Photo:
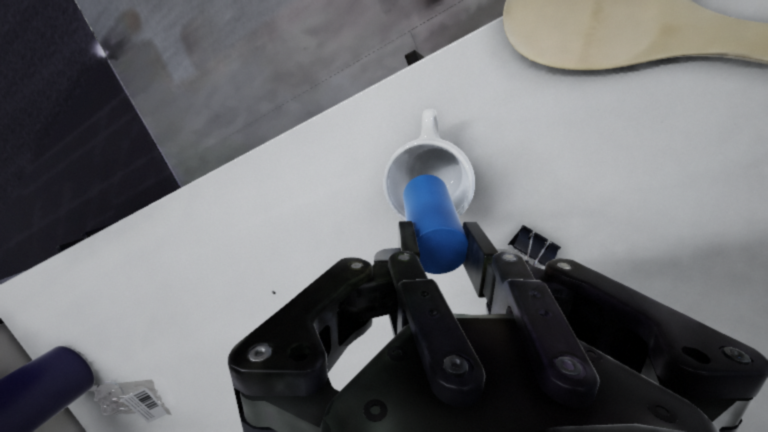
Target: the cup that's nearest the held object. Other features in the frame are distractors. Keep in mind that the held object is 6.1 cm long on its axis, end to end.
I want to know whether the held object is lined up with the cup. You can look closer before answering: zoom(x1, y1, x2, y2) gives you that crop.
zoom(310, 70, 500, 260)
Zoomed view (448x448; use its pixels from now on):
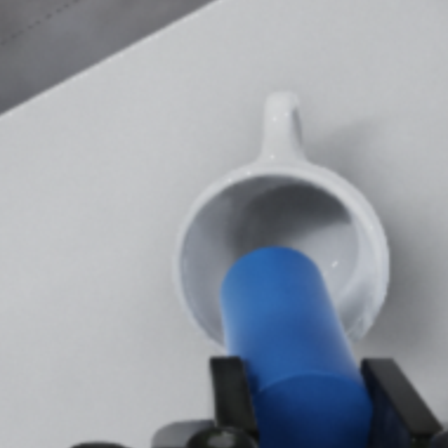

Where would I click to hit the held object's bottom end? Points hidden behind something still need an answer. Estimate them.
[271, 294]

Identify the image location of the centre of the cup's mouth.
[274, 275]

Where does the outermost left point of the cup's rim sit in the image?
[180, 268]

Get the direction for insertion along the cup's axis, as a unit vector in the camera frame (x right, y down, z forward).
[0.29, -0.33, 0.90]

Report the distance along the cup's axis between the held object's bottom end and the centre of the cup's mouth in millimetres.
10.4 mm

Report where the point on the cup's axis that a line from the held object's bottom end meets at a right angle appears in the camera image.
[268, 284]

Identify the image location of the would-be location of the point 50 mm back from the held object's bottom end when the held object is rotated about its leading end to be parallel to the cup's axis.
[232, 354]

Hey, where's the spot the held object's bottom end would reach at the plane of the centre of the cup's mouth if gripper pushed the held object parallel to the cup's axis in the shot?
[278, 284]

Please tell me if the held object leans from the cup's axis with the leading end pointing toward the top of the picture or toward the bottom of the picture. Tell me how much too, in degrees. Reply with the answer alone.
Up, 12 degrees

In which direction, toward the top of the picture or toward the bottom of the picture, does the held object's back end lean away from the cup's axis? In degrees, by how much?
Down, 12 degrees

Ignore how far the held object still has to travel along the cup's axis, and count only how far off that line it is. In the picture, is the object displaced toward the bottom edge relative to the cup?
Yes

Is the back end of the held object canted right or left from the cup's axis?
Right

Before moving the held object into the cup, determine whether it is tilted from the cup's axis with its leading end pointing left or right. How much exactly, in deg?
Left, 17 degrees
